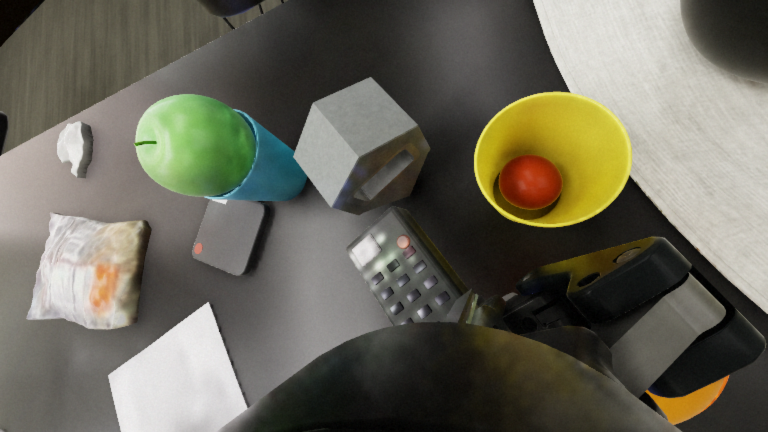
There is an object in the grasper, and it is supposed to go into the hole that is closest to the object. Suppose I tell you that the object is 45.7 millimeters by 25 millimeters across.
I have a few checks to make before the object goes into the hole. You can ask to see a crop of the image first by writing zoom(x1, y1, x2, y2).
zoom(300, 90, 550, 340)
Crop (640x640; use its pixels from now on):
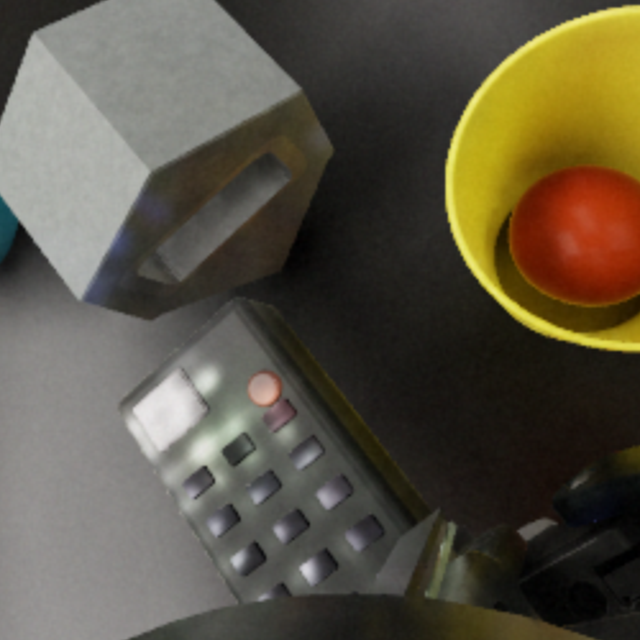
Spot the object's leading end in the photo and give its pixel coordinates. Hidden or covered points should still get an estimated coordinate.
(193, 352)
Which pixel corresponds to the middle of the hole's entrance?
(216, 222)
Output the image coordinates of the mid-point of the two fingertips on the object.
(389, 636)
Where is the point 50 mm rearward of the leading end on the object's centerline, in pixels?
(305, 514)
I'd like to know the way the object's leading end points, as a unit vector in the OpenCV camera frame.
[-0.54, -0.74, 0.40]
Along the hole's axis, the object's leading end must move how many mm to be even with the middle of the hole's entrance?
25.3 mm
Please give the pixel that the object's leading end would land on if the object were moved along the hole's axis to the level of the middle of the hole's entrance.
(138, 282)
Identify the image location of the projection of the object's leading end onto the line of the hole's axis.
(274, 289)
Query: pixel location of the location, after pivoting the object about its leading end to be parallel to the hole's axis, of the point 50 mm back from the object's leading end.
(315, 508)
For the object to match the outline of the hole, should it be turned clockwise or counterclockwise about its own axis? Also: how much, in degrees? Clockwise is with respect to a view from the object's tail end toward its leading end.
Clockwise, 5°
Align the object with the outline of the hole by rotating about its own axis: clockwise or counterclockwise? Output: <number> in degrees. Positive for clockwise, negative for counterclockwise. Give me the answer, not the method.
5
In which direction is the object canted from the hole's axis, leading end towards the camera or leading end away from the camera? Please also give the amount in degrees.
Away, 6°
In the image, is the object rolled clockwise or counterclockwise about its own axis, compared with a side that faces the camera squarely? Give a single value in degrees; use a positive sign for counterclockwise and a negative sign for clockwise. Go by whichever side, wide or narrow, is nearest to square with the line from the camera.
19
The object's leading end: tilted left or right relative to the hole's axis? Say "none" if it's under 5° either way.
none
